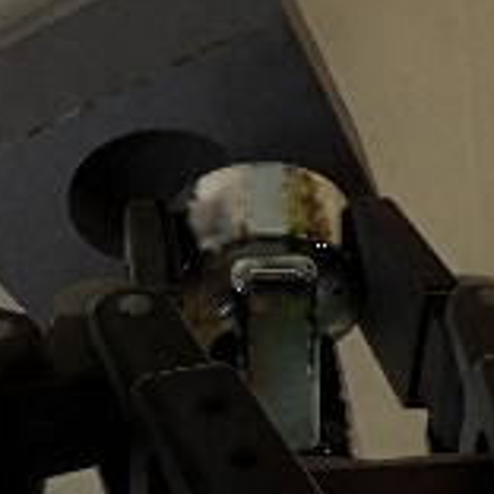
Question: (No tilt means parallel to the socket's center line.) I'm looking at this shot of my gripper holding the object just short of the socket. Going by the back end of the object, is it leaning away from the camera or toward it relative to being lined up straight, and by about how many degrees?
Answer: Away from the camera, 4°
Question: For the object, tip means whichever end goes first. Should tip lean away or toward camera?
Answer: away
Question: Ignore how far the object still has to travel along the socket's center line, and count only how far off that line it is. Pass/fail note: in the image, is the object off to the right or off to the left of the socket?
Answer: Off to the right
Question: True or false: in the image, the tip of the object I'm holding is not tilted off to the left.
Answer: True
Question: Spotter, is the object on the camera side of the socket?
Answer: Yes
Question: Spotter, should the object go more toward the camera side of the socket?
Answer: No
